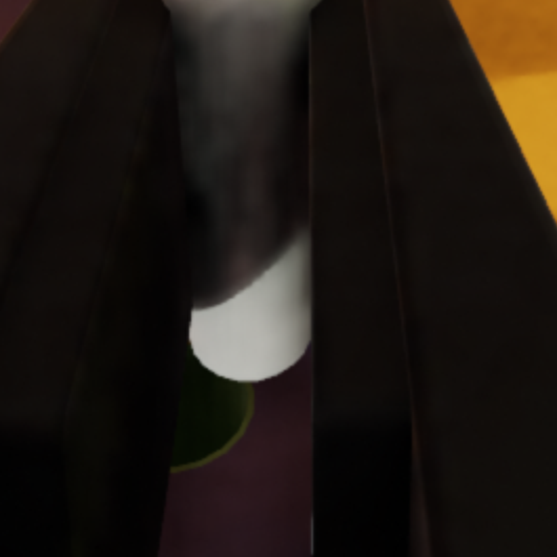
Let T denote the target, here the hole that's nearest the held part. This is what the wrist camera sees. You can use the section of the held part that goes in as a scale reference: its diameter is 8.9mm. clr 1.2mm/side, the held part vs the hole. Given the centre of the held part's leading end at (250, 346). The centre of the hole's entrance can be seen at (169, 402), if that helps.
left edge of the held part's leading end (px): (189, 350)
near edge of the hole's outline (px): (169, 467)
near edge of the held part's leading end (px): (254, 394)
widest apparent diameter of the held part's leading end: 121 px
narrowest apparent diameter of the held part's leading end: 92 px
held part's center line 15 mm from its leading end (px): (247, 177)
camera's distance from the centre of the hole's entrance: 9.6 cm
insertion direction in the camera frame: [-0.03, 0.86, 0.51]
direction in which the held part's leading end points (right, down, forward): [-0.03, 0.85, 0.53]
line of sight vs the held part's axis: 42°
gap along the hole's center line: 8 mm
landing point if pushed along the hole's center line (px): (251, 424)
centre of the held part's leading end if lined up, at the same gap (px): (165, 324)
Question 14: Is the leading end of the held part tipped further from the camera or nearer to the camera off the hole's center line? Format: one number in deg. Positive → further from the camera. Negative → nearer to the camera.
1
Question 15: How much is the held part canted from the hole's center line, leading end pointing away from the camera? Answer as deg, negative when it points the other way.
1
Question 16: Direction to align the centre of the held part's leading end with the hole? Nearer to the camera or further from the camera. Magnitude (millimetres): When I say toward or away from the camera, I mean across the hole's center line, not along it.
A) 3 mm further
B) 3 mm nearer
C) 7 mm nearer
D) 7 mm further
A
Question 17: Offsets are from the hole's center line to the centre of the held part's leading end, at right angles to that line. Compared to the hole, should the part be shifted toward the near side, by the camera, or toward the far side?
Toward the far side, 3 mm.
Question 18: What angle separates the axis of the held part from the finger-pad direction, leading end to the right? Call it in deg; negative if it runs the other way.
-1
